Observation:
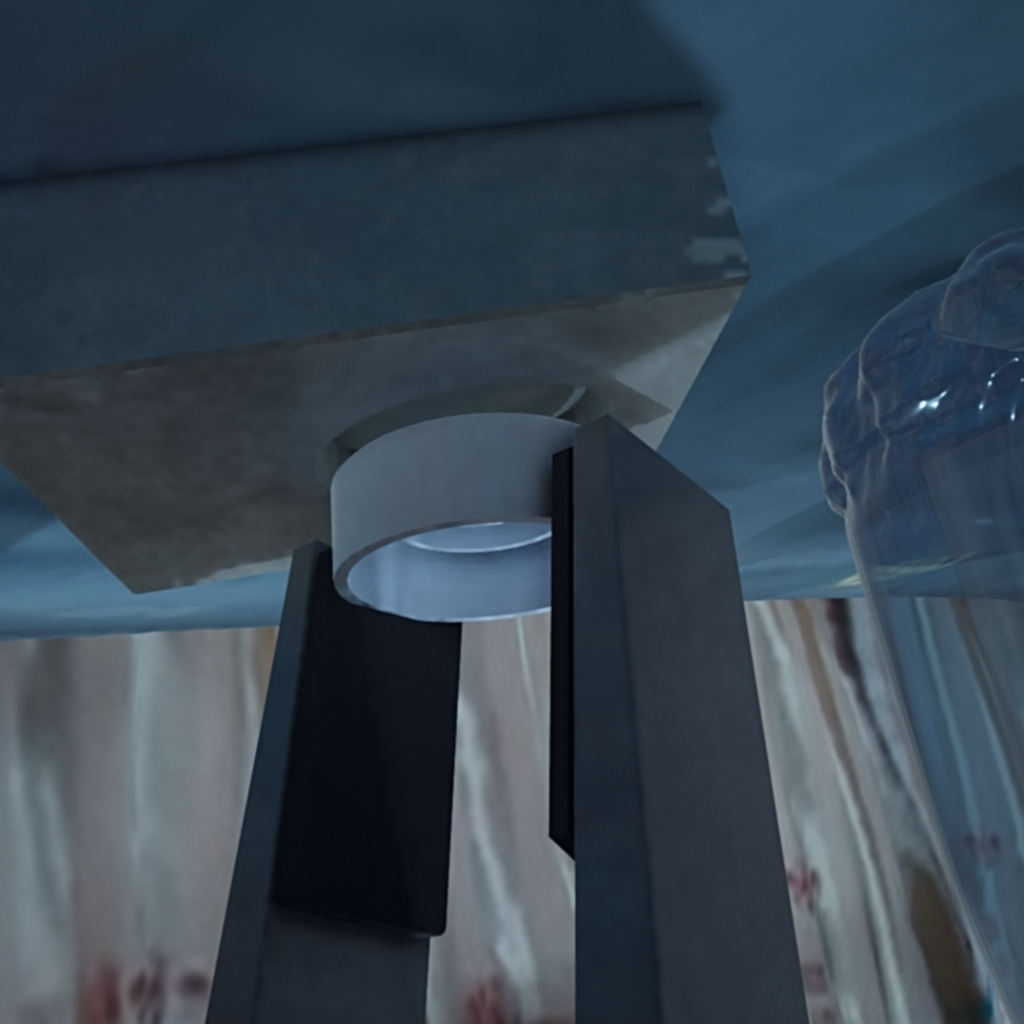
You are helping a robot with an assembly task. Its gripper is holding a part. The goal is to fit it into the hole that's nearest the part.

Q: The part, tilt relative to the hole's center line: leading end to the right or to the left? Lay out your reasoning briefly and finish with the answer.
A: Leading end at (479, 477)
10 mm back along its center line: (486, 558)
If it were straight, that would be at (495, 559)
The difference has a component of 9.0 px to the left
At about 8.82 px/mm, that's 9.0 / 8.82 = 1.0 mm
Its tail end leans asin(1.0 / 10) = 6° that way, so its leading end points to the right
Answer: right
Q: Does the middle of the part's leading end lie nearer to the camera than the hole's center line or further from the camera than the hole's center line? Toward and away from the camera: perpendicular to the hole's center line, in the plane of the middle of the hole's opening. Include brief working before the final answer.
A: Leading end at (479, 477), hole at (469, 450)
Gap along the axis ≈ 3.4 mm
Pushed straight in, it lands at (473, 450)
Its miss has a component of 1.9 px further from the camera
Scale that way ≈ 3.02 px/mm
Offset = 1.9 / 3.02 = 0.6 mm
Answer: further
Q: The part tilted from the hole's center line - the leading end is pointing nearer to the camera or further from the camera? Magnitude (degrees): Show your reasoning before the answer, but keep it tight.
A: Leading end at (479, 477)
10 mm back along its center line: (486, 558)
If it were straight, that would be at (495, 559)
The difference has a component of 2.1 px nearer to the camera
At about 2.29 px/mm, that's 2.1 / 2.29 = 0.9 mm
Its tail end leans asin(0.9 / 10) = 5° that way, so its leading end points further from the camera
Answer: further, 5°
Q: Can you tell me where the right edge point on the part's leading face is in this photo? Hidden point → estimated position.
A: (625, 463)
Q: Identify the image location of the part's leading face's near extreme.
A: (467, 409)
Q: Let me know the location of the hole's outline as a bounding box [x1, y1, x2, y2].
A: [314, 381, 619, 504]
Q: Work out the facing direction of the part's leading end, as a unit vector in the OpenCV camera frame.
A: [-0.09, -0.92, 0.38]
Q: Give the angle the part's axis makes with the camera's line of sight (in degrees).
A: 66°
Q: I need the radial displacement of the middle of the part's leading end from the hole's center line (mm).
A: 0.8 mm
